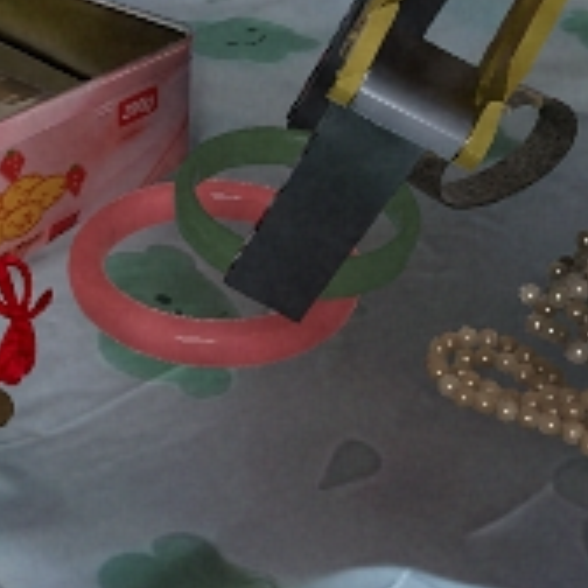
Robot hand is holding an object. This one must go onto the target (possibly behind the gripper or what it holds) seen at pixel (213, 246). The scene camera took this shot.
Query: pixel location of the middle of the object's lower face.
(291, 224)

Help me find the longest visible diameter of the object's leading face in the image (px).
242 px

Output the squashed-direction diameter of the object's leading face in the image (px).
135 px

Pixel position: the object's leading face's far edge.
(291, 161)

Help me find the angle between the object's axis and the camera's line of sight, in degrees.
55 degrees

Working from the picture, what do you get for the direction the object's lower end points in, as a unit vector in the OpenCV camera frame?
[-0.09, 0.85, 0.52]

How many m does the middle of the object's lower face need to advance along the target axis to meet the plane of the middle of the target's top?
0.0074 m

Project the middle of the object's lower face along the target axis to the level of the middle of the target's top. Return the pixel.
(289, 246)

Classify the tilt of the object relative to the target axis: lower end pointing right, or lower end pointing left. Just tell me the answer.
Left

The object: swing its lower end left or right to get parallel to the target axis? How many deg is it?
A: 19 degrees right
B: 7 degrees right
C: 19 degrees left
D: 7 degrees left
B
